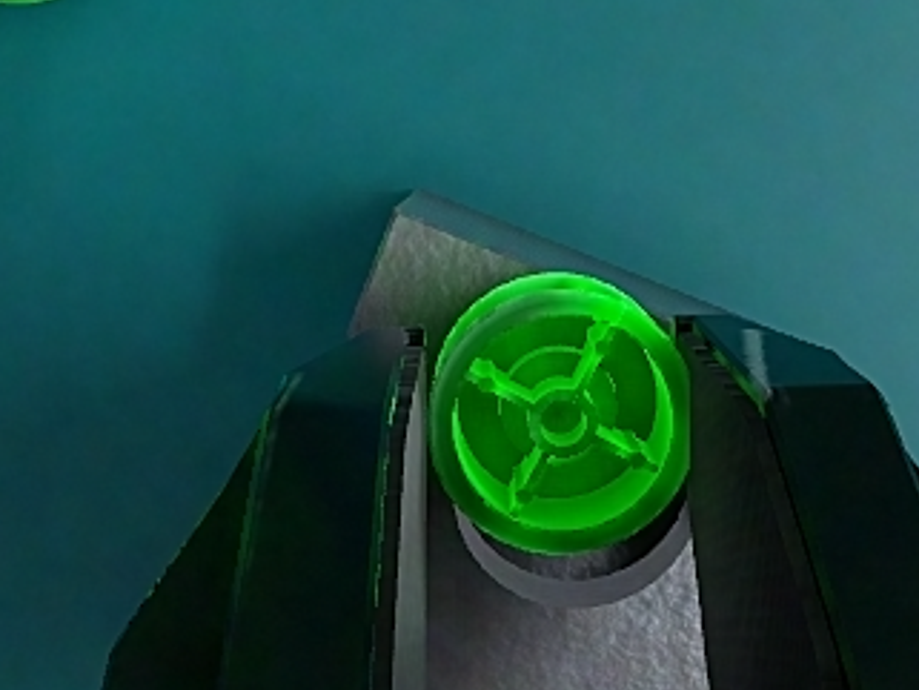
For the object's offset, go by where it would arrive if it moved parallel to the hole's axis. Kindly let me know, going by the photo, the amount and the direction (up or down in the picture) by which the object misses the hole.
Up, 9.5 mm
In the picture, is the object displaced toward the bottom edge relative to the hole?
No
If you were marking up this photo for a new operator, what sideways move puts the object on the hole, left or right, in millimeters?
Right, 2.1 mm
